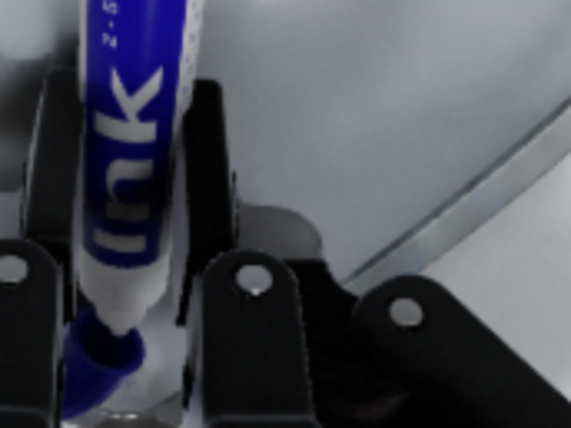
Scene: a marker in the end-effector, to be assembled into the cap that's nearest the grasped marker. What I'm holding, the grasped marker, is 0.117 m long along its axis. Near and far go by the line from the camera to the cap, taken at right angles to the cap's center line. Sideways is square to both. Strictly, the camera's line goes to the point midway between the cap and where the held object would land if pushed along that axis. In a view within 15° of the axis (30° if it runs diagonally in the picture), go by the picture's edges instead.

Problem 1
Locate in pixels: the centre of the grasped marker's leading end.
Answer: [119, 328]
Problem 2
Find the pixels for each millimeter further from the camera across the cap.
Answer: 3.2
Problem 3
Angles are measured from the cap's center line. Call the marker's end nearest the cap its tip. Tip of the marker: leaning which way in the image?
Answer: Right
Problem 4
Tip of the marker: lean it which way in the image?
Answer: Left
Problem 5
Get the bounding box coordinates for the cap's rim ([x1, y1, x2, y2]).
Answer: [77, 312, 138, 369]
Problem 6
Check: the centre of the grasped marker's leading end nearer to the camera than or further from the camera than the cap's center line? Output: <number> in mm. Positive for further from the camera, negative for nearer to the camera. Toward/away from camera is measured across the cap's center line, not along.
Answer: 0.7
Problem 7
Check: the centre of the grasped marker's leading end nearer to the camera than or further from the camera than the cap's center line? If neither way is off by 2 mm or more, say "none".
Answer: none
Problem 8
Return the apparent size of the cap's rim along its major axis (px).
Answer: 68
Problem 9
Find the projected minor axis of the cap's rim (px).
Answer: 48
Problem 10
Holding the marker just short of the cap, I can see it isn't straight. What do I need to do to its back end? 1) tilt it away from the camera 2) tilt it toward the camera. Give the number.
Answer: 1
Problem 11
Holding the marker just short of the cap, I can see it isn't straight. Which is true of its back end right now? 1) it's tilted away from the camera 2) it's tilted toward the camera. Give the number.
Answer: 2
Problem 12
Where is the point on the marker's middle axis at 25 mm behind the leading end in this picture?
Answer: [124, 257]
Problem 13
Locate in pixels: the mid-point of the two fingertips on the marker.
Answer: [132, 118]
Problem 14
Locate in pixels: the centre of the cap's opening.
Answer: [108, 340]
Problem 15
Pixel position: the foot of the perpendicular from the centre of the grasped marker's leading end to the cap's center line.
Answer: [117, 329]
